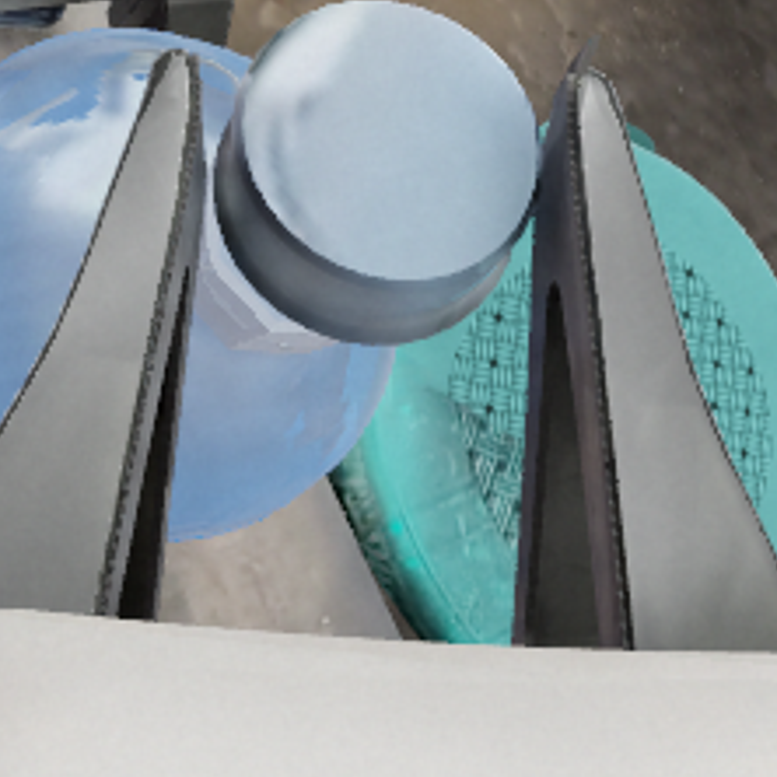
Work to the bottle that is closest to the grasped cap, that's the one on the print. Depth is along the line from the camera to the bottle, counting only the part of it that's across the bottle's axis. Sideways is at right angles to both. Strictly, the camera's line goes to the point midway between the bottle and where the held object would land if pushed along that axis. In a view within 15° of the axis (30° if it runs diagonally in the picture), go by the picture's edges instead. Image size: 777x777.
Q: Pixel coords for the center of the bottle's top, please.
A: [318, 224]
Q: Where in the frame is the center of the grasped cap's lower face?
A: [365, 197]
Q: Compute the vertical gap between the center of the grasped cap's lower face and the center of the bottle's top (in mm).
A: 13.5
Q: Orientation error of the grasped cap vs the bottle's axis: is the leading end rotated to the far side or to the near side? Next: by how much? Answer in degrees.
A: 8.6° to the far side
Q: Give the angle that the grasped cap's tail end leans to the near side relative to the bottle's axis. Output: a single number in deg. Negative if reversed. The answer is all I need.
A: +8.6
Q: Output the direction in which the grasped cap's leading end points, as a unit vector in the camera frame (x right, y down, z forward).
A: [-0.14, 0.26, 0.96]
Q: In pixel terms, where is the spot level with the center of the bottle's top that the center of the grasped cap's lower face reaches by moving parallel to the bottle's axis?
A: [321, 223]
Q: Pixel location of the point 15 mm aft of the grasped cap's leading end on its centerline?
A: [393, 152]
